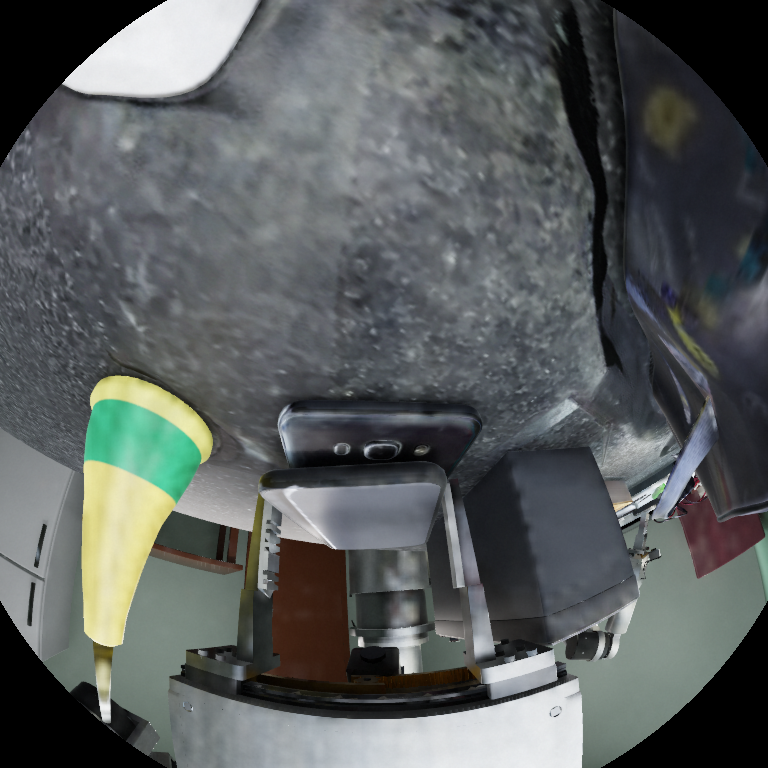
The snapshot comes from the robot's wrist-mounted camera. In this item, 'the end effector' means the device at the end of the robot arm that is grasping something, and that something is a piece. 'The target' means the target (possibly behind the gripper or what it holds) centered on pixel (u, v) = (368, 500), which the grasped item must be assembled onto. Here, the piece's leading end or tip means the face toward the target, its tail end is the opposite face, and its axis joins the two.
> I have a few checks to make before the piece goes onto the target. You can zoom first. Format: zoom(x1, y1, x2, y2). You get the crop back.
zoom(250, 290, 620, 660)
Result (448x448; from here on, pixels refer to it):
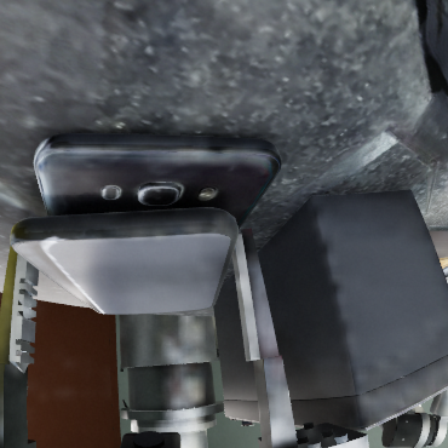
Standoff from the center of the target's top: 4.0 mm

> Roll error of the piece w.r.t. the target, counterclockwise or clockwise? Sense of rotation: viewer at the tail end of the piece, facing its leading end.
Counterclockwise
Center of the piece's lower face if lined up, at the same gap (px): (143, 263)

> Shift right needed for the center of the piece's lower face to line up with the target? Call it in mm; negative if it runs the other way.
0.8
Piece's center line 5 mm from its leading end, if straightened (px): (143, 282)

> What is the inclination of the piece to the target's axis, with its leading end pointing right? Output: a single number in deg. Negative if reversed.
1

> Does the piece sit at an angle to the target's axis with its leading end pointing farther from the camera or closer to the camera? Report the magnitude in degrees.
Closer, 2°
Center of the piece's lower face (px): (142, 272)
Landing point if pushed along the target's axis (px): (142, 264)
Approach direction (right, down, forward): [-0.07, -0.74, 0.66]
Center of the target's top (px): (143, 255)

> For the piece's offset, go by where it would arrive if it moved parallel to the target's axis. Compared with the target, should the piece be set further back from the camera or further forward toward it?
Further forward

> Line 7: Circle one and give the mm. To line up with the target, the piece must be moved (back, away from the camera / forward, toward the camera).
Forward, toward the camera, 12.6 mm
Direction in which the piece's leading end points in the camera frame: [-0.05, -0.77, 0.64]
